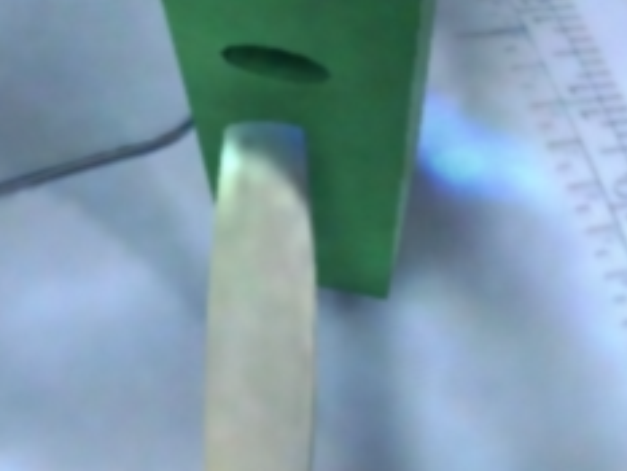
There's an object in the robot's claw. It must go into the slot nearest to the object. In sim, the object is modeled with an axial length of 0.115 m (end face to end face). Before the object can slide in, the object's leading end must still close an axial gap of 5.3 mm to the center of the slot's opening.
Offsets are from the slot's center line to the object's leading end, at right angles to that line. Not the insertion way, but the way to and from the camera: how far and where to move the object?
7 mm closer to the camera
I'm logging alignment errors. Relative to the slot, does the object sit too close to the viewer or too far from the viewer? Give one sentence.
It sits too far from the viewer.
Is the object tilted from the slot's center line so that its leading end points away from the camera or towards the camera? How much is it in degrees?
away, 1.1°
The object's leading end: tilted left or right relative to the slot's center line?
left
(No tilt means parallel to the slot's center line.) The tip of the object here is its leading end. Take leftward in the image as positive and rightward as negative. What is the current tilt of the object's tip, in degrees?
11.6°
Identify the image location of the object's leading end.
[264, 129]
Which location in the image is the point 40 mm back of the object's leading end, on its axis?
[259, 432]
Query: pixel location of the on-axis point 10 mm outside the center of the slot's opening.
[257, 128]
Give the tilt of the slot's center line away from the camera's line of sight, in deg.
53.9°
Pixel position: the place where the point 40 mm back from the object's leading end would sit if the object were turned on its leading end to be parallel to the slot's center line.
[187, 423]
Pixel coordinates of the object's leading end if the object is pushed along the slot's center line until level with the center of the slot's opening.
[273, 97]
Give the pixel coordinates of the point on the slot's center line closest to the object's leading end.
[266, 97]
